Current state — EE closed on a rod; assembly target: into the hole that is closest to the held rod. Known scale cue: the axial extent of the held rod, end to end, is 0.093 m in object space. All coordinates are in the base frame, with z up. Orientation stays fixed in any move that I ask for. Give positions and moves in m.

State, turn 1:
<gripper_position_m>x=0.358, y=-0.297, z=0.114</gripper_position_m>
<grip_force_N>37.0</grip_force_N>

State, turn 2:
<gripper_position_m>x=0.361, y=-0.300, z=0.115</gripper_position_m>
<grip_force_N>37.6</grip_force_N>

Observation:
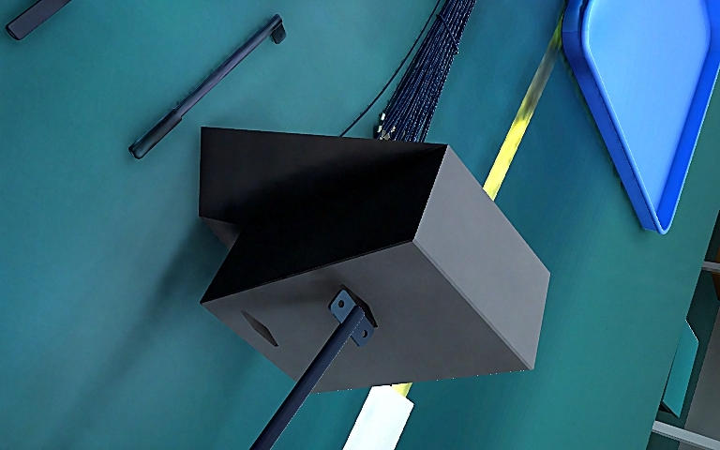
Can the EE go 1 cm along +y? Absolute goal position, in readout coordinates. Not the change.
x=0.361, y=-0.290, z=0.115

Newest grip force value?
37.6 N

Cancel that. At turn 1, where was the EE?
x=0.358, y=-0.297, z=0.114
